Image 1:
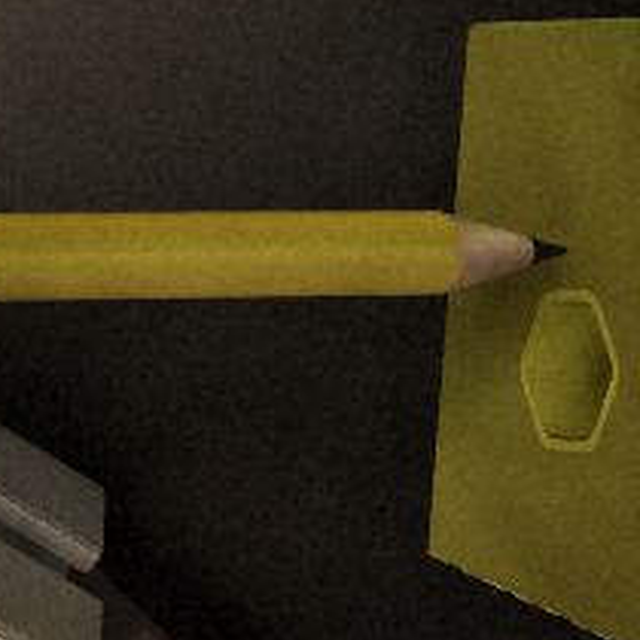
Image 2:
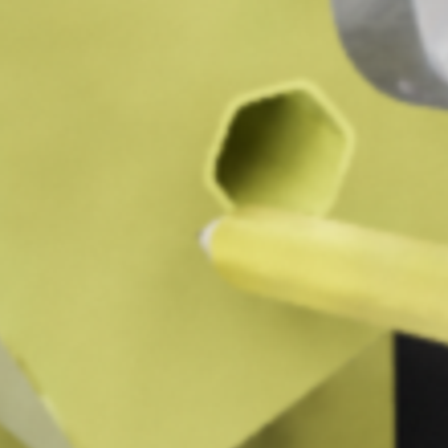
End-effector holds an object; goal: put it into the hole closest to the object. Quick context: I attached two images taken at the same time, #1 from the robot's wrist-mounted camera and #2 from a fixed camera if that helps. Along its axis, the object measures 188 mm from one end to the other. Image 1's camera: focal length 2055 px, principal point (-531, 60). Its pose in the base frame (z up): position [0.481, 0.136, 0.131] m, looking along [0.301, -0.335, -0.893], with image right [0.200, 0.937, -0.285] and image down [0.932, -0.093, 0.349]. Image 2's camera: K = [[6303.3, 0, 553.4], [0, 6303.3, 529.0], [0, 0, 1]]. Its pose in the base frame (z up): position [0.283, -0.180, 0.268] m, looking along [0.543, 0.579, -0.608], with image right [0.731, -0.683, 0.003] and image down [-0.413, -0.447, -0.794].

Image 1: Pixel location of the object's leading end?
(565, 250)
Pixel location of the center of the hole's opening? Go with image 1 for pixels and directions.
(567, 370)
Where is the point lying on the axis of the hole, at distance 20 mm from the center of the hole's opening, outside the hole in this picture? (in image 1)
(325, 351)
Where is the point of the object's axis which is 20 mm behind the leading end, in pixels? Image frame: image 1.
(347, 253)
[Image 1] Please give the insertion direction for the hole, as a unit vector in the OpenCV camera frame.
[1.00, 0.08, 0.03]
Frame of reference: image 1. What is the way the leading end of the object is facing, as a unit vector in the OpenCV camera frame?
[0.98, 0.01, 0.21]
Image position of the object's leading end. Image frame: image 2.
(199, 235)
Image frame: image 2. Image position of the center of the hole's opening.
(280, 157)
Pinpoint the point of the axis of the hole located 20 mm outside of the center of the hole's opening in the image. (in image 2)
(371, 217)
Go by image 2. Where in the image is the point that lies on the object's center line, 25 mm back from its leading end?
(301, 259)
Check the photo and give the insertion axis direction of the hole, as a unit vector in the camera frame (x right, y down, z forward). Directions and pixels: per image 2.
[-0.42, -0.30, 0.86]
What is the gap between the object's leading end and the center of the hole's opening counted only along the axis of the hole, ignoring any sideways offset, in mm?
0.3 mm
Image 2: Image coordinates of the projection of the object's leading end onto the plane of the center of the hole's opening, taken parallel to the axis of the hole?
(198, 234)
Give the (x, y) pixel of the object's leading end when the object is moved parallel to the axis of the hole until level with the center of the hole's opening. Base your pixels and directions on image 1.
(568, 251)
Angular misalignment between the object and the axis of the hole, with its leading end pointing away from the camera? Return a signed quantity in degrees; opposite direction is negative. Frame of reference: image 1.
10
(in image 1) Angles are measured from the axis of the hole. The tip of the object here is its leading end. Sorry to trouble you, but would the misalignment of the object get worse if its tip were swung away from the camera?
Yes
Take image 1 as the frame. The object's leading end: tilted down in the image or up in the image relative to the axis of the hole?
up
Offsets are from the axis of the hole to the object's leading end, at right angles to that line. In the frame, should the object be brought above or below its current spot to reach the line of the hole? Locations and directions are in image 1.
Below
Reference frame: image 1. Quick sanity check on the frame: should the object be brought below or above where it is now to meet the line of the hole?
Below
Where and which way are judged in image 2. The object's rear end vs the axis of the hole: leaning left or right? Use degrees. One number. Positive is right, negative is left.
-2
